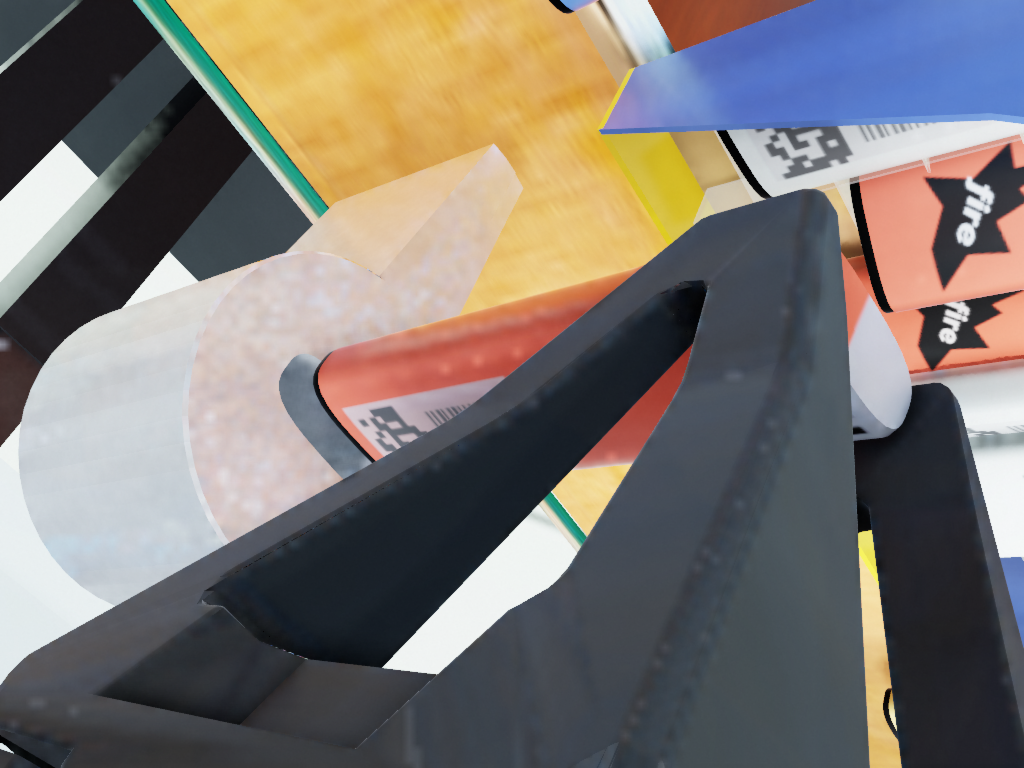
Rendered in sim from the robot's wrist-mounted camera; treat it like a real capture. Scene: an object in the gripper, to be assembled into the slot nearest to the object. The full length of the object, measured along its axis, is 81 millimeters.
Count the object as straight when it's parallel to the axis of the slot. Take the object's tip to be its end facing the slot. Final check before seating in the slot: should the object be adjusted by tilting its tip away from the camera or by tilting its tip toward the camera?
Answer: It should be adjusted by tilting its tip 8° toward the camera.
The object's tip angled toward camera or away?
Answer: away
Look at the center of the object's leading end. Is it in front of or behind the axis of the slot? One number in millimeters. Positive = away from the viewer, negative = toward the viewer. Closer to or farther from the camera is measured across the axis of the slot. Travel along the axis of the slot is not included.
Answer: 0.6
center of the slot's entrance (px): (339, 425)
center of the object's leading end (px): (373, 419)
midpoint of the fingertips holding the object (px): (834, 309)
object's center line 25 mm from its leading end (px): (483, 399)
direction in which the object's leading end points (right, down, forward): [-0.67, 0.13, 0.73]
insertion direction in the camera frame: [-0.76, 0.15, 0.63]
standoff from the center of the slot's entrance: 7.2 mm
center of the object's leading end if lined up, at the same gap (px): (371, 419)
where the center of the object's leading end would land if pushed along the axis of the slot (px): (341, 425)
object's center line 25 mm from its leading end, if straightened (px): (500, 396)
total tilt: 8°
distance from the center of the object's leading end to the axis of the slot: 0.6 mm
